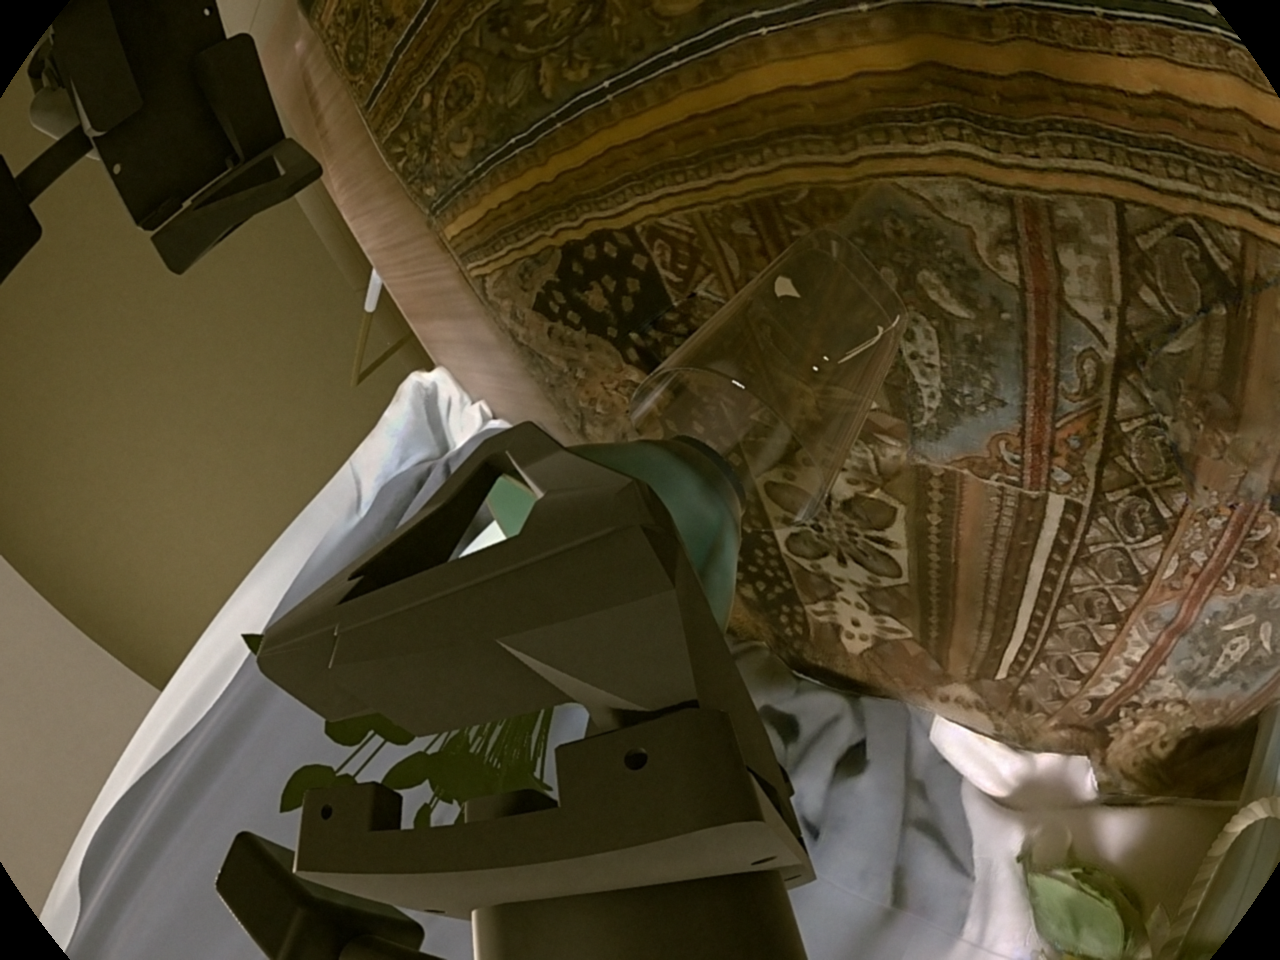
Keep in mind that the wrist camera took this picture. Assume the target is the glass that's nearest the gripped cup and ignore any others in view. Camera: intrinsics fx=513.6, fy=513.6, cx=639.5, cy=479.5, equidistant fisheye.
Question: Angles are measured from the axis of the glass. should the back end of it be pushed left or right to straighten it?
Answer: right

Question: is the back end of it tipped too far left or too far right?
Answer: left

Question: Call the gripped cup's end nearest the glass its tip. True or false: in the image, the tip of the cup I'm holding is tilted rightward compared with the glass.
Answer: True

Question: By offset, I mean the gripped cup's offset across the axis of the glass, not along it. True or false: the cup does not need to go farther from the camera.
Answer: True

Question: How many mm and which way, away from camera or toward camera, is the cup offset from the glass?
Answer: 3.1 mm away from the camera.

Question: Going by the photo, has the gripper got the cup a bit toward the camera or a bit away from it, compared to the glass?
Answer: A bit away from the camera, 3.1 mm.
